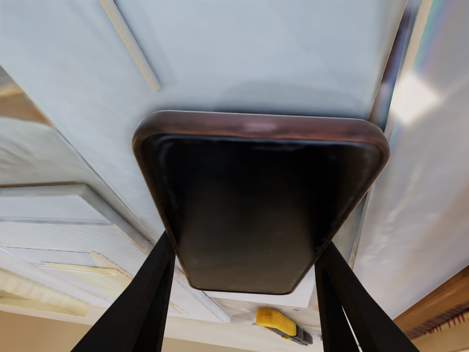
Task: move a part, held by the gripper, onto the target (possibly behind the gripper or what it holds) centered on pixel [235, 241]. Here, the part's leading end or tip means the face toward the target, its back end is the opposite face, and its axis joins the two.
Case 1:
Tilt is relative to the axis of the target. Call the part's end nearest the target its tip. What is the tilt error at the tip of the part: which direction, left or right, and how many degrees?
Left, 5°

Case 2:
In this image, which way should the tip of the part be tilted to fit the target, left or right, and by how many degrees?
Right, 5 degrees

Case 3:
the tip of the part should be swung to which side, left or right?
right

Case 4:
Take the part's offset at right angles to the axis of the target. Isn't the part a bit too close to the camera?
Yes

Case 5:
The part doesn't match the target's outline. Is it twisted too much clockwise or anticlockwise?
clockwise

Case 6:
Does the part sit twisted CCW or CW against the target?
It sits twisted 11° CW.

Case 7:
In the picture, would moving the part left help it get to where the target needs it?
Yes
